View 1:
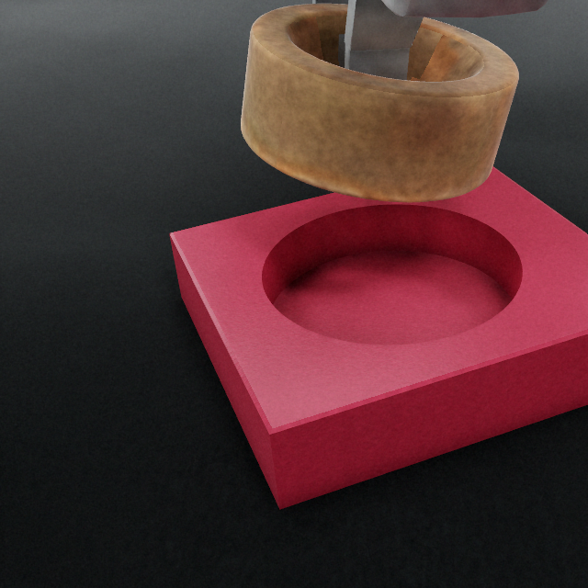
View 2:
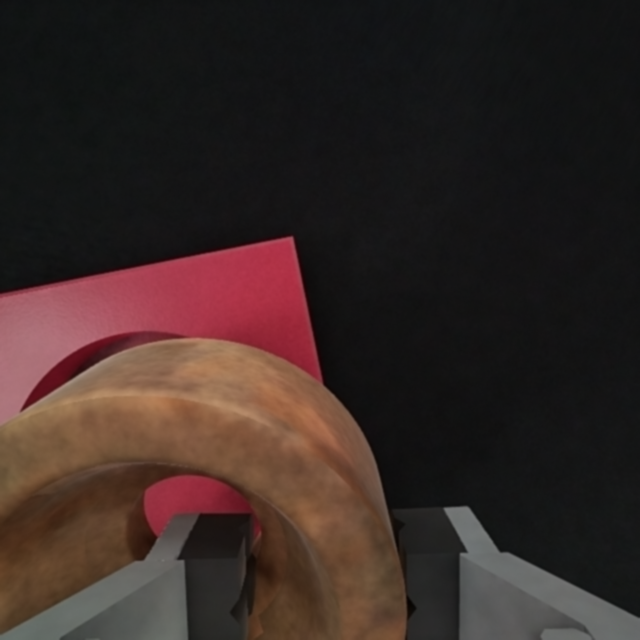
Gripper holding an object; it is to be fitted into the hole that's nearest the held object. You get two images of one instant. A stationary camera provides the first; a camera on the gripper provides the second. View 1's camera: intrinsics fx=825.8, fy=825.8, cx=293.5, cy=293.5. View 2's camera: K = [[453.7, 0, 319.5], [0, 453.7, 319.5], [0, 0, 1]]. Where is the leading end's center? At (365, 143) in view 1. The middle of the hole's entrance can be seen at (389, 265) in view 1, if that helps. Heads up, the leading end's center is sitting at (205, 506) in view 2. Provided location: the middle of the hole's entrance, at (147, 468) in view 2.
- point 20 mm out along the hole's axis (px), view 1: (388, 208)
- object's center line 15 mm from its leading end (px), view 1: (375, 97)
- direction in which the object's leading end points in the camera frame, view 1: [-0.13, 0.82, 0.56]
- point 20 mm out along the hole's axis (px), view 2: (119, 495)
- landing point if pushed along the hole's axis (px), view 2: (228, 463)
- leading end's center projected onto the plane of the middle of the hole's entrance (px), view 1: (369, 230)
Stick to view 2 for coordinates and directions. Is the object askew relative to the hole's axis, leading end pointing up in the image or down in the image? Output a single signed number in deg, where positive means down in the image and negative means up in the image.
-12.3
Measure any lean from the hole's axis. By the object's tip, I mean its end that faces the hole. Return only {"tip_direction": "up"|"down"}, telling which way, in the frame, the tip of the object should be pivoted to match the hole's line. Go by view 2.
{"tip_direction": "down"}
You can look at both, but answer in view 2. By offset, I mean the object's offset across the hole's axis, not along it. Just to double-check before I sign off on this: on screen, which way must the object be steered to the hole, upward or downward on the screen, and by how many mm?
Downward, 1.2 mm
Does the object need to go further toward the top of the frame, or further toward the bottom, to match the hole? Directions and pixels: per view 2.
Further toward the bottom
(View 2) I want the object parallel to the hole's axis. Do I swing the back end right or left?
right
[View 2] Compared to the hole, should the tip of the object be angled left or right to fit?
Left.
